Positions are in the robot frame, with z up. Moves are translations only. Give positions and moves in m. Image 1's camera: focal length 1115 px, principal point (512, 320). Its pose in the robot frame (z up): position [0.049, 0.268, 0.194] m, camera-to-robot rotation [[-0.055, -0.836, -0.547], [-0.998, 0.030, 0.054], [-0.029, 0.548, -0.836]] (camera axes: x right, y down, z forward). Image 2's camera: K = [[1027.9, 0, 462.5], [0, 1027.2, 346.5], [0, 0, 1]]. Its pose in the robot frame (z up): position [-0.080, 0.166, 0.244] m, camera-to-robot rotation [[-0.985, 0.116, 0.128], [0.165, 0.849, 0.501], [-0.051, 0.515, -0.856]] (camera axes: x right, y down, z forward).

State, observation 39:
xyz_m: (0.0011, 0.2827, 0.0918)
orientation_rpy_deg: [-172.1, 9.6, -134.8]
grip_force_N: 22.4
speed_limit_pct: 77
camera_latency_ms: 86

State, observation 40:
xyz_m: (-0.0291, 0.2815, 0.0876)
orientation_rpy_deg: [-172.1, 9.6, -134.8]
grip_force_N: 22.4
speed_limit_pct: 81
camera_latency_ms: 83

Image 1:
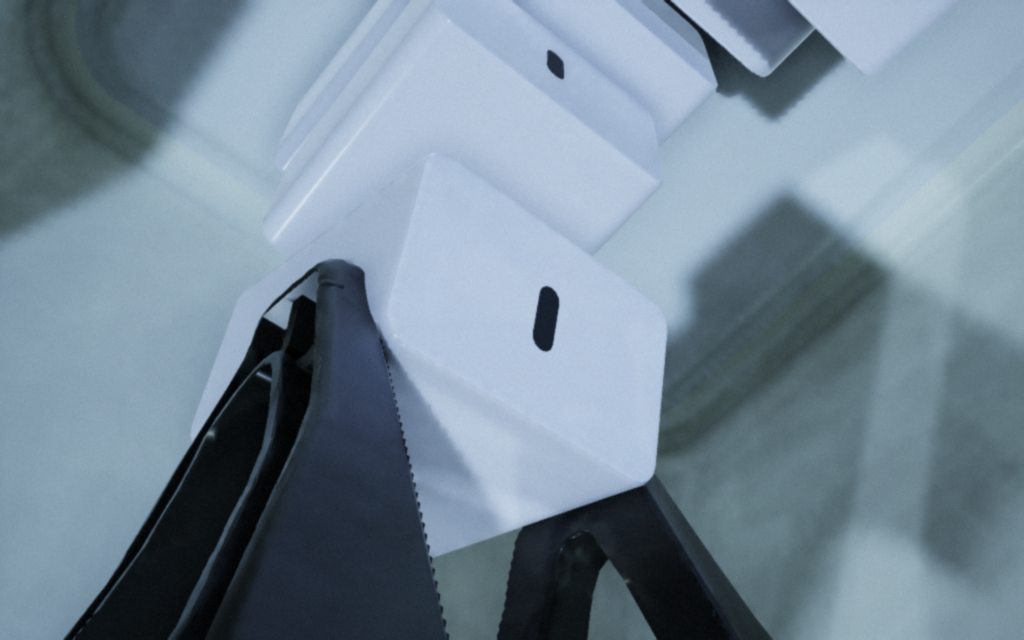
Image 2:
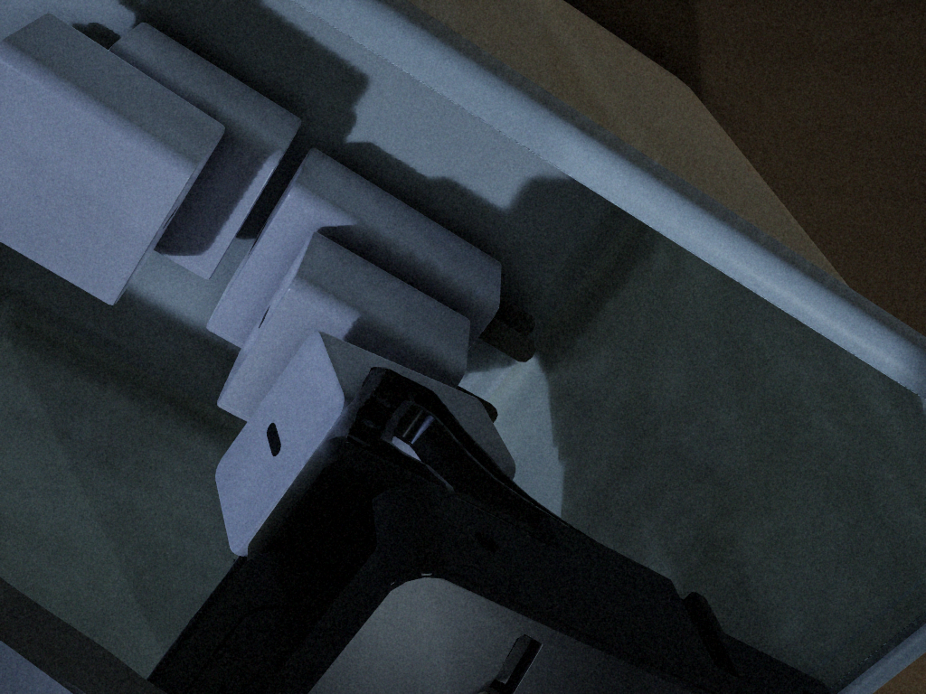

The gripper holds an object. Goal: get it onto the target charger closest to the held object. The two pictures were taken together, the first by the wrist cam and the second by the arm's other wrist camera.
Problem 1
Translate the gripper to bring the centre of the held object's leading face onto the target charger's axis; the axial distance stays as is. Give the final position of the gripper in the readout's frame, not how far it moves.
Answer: (-0.0246, 0.2812, 0.0876)
